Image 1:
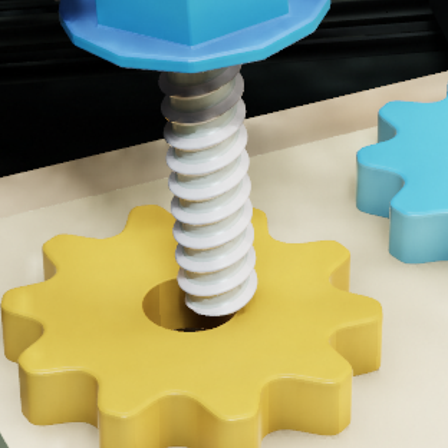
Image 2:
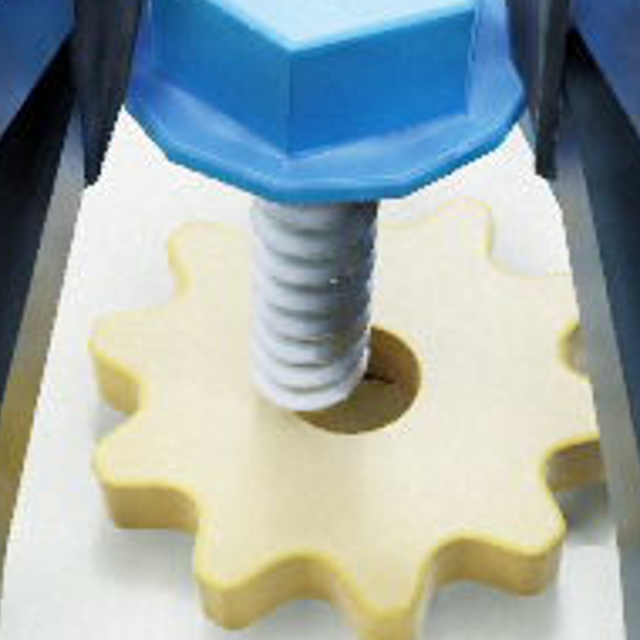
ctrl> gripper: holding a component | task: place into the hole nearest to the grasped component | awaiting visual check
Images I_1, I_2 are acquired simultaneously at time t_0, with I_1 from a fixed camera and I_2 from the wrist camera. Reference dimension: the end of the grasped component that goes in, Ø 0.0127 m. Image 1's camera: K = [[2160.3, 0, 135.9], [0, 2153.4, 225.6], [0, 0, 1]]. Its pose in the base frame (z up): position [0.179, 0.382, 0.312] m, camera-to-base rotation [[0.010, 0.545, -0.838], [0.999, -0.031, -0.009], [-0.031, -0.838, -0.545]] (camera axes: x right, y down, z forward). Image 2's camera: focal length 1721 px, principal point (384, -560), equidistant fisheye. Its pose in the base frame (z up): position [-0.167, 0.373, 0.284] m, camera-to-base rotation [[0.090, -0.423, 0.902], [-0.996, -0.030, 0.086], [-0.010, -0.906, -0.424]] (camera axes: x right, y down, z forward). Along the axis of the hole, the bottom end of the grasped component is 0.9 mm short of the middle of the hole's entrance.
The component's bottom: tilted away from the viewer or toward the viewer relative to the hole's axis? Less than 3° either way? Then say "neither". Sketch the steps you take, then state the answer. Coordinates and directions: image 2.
If it were straight, the component would be seen about 34° from end-on
It's seen about 35° from end-on
Its top leans 35 - 34 = 1° away from the viewer, so its bottom points toward the viewer
Answer: neither

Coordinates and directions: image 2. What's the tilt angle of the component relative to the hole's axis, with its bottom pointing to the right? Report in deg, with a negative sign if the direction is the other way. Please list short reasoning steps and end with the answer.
Bottom at (308, 370)
30 mm back along its center line: (315, 175)
If it were straight, that would be at (294, 180)
The difference has a component of 21.0 px to the right
At about 11.65 px/mm, that's 21.0 / 11.65 = 1.8 mm
Its top leans asin(1.8 / 30) = 3° that way, so its bottom points to the left
Answer: -3

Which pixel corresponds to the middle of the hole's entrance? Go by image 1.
(190, 303)

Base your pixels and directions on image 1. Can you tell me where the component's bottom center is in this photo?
(219, 296)

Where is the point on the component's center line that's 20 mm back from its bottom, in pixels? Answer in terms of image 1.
(210, 178)

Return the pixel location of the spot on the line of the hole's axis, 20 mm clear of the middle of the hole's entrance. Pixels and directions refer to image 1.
(187, 182)

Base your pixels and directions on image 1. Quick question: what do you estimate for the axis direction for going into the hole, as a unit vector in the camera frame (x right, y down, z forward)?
[0.03, 0.84, 0.55]

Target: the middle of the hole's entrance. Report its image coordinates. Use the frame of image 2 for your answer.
(350, 377)

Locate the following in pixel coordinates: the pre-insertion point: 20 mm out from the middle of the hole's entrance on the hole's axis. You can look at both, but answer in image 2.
(345, 257)

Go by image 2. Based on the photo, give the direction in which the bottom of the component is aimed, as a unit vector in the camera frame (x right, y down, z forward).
[-0.05, 0.91, 0.40]

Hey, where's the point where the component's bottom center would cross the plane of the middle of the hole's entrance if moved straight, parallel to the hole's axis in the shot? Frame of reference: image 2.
(308, 375)

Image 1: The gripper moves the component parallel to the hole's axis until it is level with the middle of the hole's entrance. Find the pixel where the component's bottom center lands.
(219, 301)
